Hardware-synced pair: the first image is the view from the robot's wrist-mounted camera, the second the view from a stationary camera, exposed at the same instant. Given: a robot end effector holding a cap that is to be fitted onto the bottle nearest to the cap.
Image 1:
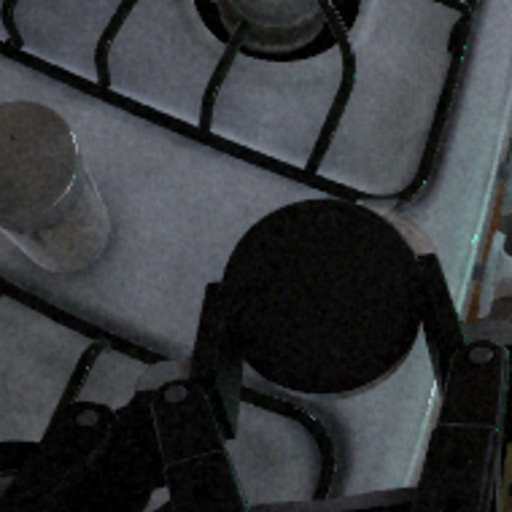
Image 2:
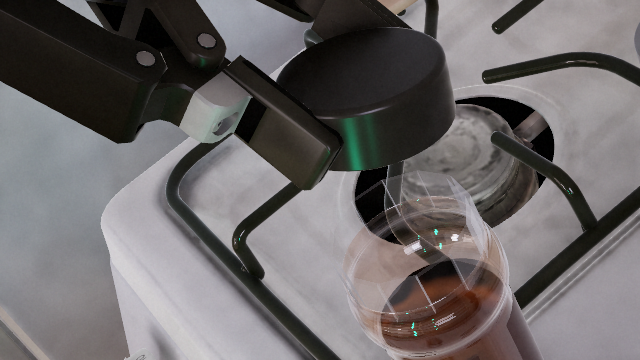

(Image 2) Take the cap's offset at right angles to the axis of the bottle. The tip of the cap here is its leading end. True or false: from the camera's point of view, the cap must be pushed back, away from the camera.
False
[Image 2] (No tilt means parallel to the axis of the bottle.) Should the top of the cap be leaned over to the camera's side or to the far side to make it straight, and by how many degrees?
To the camera's side, 5.0 degrees.
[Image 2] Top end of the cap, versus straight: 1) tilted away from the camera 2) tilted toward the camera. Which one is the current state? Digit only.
1
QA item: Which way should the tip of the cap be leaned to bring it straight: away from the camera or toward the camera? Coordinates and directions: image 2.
The tip should be leaned 5.0° away from the camera.
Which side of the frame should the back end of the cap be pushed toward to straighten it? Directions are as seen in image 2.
Left
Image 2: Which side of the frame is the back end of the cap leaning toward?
Right
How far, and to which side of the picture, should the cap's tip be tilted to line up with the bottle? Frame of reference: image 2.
12.1° to the right
